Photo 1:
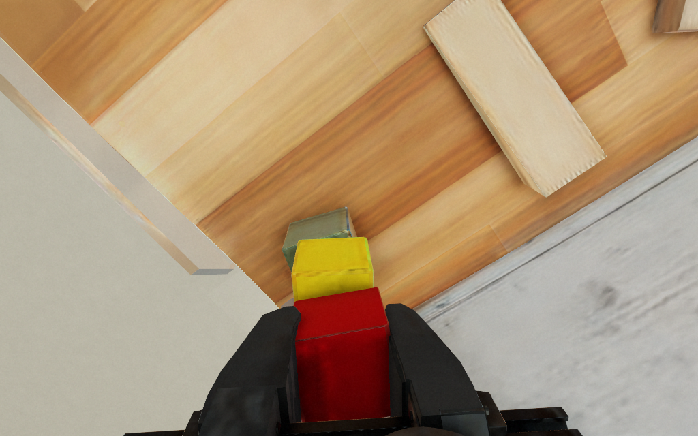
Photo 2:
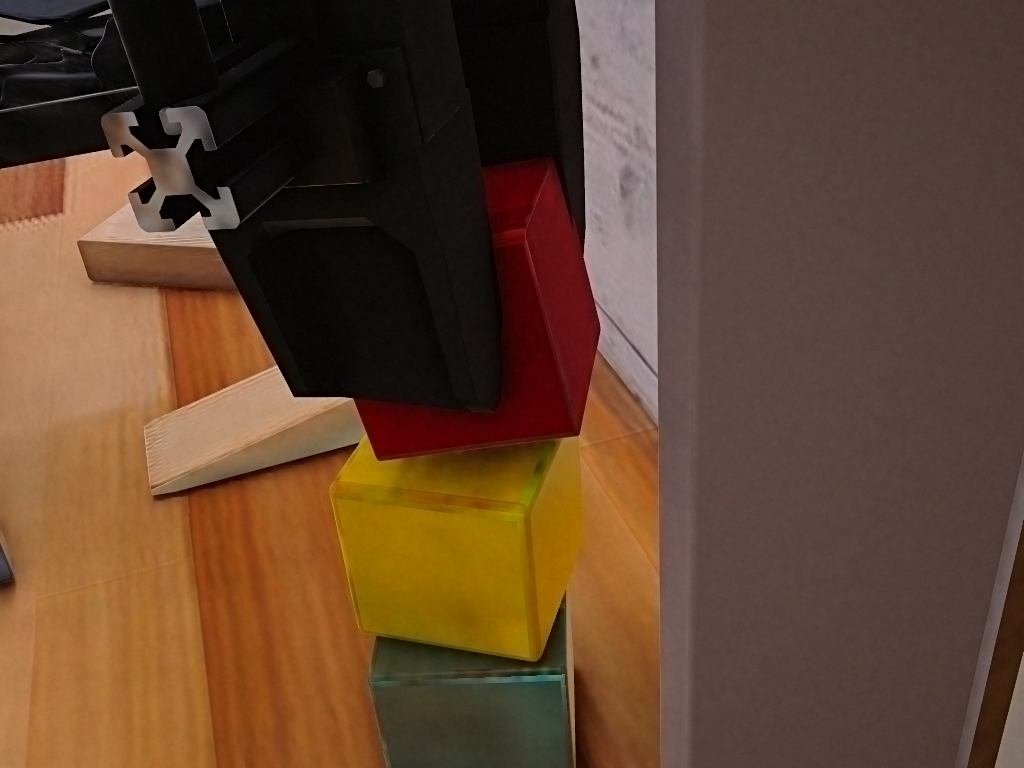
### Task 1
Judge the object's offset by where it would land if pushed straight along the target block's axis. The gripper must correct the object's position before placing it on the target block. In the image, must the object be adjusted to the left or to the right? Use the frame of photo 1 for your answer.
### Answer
To the left
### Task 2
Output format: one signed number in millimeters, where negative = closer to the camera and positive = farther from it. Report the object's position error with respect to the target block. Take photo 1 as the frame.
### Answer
5
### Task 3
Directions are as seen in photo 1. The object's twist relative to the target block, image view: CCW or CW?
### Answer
CCW
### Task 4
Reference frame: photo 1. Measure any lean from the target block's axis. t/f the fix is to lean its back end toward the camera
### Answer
false
